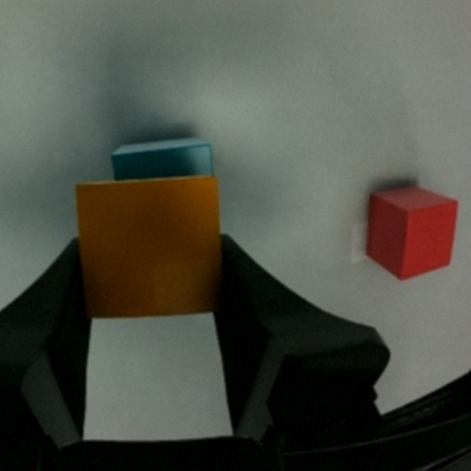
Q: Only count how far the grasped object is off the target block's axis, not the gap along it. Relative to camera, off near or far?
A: Far
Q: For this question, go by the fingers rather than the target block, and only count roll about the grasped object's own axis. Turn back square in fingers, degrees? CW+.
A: +3°
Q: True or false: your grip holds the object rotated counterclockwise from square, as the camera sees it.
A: True
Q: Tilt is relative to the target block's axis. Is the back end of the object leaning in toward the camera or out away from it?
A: toward
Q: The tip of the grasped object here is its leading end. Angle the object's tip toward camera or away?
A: toward
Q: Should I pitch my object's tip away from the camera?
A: No.
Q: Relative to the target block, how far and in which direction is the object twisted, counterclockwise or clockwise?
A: It's twisted 3° clockwise.
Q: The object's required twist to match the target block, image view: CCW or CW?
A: CCW
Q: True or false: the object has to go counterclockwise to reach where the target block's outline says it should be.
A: True.
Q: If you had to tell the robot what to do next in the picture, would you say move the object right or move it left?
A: I'd say move it right.
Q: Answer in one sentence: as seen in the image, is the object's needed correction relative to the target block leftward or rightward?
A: Its needed correction is rightward.
